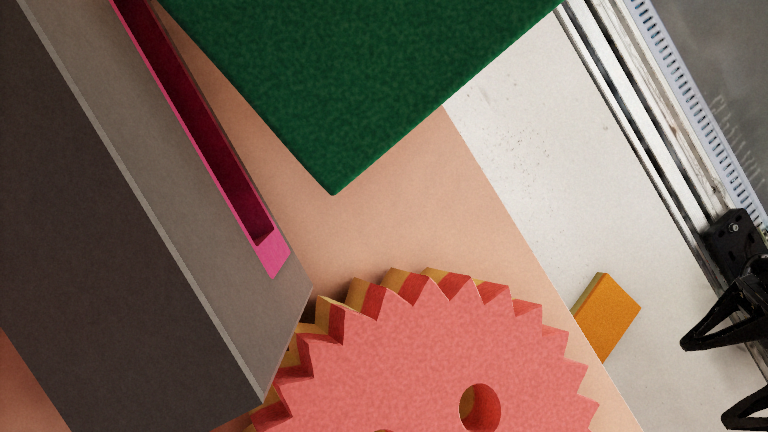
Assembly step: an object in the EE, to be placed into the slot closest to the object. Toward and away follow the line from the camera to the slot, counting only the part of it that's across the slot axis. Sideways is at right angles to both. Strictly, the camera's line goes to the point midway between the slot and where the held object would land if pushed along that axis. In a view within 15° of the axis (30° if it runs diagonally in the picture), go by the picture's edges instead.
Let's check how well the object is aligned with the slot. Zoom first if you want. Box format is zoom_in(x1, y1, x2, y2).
zoom_in(0, 0, 420, 420)
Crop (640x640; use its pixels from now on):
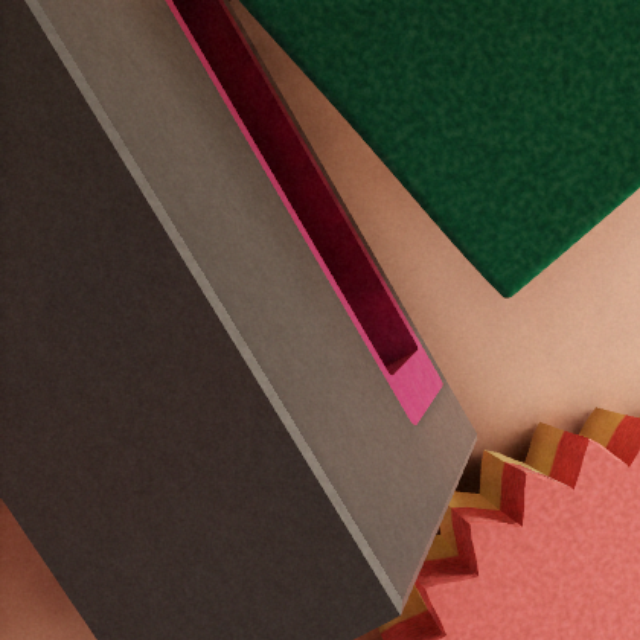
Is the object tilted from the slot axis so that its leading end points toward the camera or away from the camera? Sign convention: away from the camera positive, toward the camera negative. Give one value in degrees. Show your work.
If it were straight, the object would be seen about 80° from end-on
It's seen about 77° from end-on
Its rear end leans 80 - 77 = 3° toward the camera, so its leading end points away from the camera
=> +3
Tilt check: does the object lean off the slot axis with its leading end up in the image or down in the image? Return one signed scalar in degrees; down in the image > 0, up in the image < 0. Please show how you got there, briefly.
Leading end at [367, 125]
20 mm back along its center line: [461, 36]
If it were straight, that would be at [479, 61]
The difference has a component of 31.0 px up in the image
At about 7.01 px/mm, that's 31.0 / 7.01 = 4.4 mm
Its rear end leans asin(4.4 / 20) = 13° that way, so its leading end points down in the image
=> +13
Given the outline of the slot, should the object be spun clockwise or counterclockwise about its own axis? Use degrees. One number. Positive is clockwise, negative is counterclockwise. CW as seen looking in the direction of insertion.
+2
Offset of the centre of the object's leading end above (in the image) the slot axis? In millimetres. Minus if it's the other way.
+0.8
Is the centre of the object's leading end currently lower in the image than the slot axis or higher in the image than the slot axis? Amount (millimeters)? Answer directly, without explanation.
Higher, 0.8 mm
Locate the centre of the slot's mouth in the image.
[295, 171]
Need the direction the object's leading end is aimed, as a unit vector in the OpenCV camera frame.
[-0.76, 0.62, 0.19]
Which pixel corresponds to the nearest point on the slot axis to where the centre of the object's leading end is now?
[369, 129]
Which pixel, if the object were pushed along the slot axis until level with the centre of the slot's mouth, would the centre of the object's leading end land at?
[293, 166]
